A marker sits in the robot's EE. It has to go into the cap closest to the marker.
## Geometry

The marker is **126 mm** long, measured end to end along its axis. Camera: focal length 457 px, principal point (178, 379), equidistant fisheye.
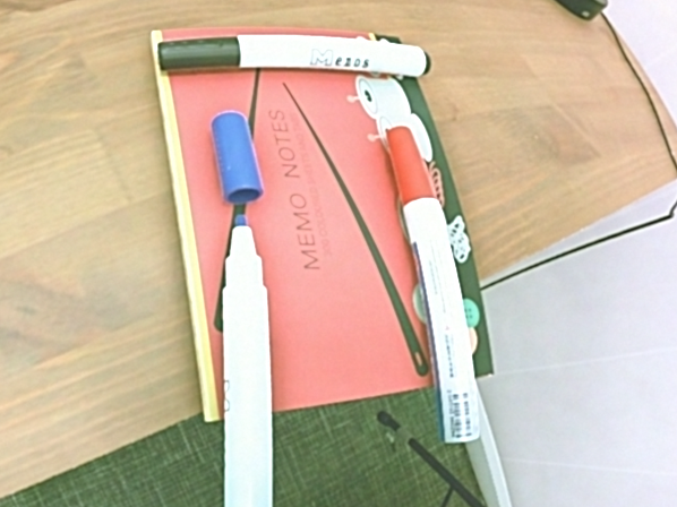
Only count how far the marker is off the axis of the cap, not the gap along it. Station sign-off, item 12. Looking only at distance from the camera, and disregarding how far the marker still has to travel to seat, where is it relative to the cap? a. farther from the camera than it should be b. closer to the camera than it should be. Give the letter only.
a
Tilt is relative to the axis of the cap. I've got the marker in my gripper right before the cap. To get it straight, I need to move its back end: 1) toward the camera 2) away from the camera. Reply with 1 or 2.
2
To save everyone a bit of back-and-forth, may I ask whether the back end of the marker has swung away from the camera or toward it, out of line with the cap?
Toward
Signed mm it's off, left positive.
2.4 mm
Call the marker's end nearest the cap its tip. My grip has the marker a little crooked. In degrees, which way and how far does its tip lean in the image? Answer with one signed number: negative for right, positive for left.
-6°
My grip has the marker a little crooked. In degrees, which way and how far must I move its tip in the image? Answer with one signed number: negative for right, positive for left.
6°
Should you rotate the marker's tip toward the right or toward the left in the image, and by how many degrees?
Toward the left, 6°
